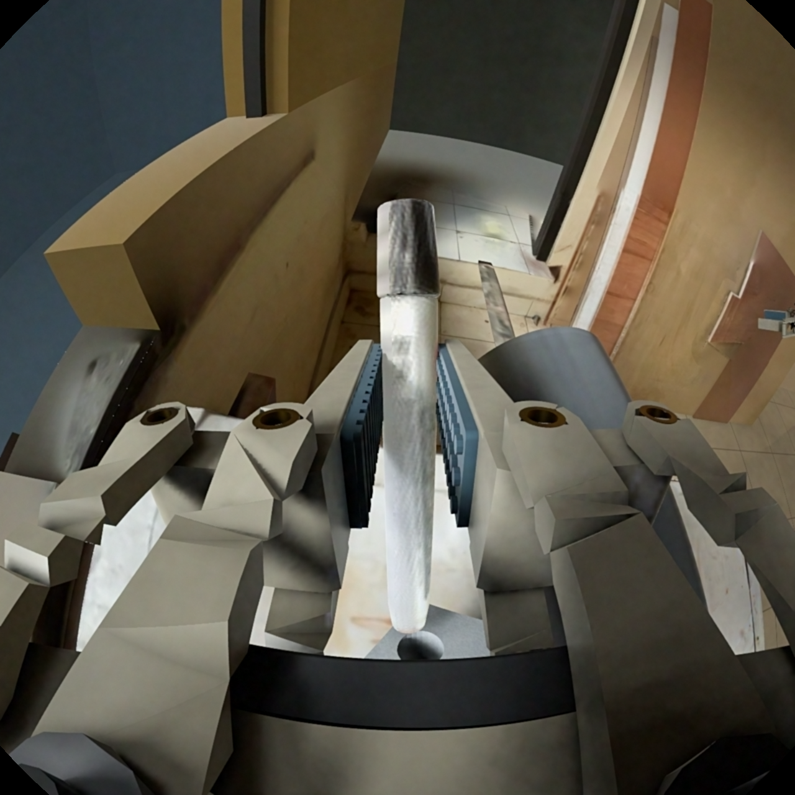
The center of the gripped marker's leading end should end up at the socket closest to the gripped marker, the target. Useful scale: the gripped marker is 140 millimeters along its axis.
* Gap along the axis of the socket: 7.8 mm
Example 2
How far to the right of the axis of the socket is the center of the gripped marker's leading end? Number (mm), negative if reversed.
-4.4
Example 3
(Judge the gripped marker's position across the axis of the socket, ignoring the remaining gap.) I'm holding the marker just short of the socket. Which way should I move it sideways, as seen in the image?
Right.
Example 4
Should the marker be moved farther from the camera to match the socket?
No
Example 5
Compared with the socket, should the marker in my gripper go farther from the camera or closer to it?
It should go closer to the camera.
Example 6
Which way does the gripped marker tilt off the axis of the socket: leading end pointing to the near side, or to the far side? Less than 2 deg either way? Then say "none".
none
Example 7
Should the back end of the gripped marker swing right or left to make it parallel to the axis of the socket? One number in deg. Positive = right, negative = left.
-1
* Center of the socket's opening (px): (419, 647)
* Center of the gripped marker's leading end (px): (408, 622)
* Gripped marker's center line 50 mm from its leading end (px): (408, 514)
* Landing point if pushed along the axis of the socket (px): (408, 635)
